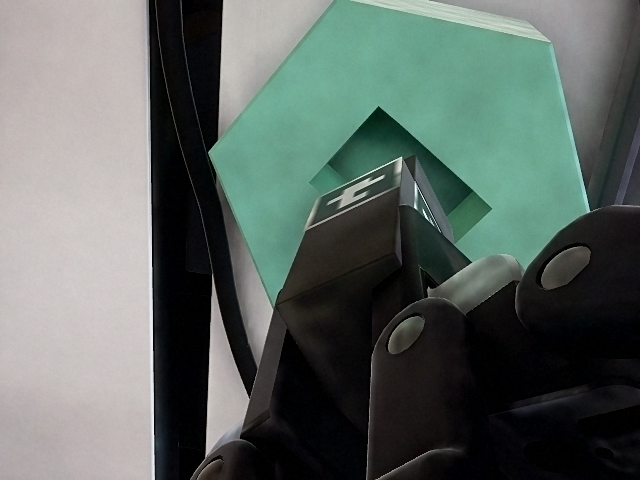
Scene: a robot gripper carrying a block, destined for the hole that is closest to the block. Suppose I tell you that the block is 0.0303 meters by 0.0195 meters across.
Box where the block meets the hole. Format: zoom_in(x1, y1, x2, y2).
zoom_in(200, 40, 550, 390)
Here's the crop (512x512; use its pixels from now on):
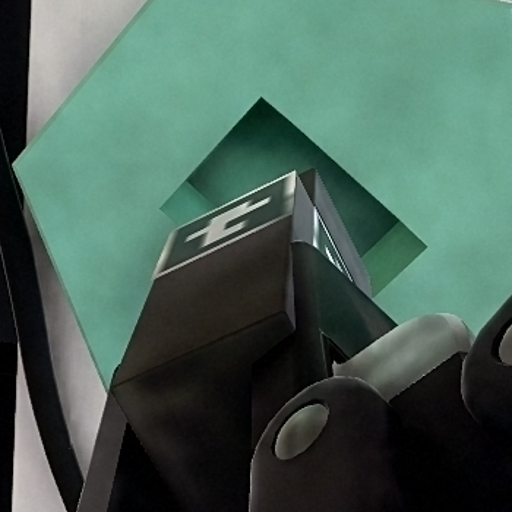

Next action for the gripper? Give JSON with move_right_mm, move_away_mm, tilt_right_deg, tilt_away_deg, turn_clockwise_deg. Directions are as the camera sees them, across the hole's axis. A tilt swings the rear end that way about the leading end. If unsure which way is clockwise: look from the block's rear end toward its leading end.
{"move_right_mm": 0.8, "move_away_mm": -2.6, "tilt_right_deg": 0, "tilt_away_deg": 2, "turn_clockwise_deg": -21}

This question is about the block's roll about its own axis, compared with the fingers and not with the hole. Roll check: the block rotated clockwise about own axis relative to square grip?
Yes

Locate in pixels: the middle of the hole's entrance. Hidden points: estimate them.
[292, 227]

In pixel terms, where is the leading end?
[285, 249]

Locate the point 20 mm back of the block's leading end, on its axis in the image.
[281, 297]

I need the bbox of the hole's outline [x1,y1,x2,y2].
[157, 95, 429, 348]

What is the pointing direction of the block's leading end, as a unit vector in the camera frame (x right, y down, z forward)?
[0.13, -0.37, 0.92]

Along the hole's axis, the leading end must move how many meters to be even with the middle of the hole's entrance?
0.0029 m

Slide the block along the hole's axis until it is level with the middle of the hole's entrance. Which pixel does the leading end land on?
[286, 242]

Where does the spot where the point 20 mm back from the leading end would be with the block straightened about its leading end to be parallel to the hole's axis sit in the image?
[281, 300]
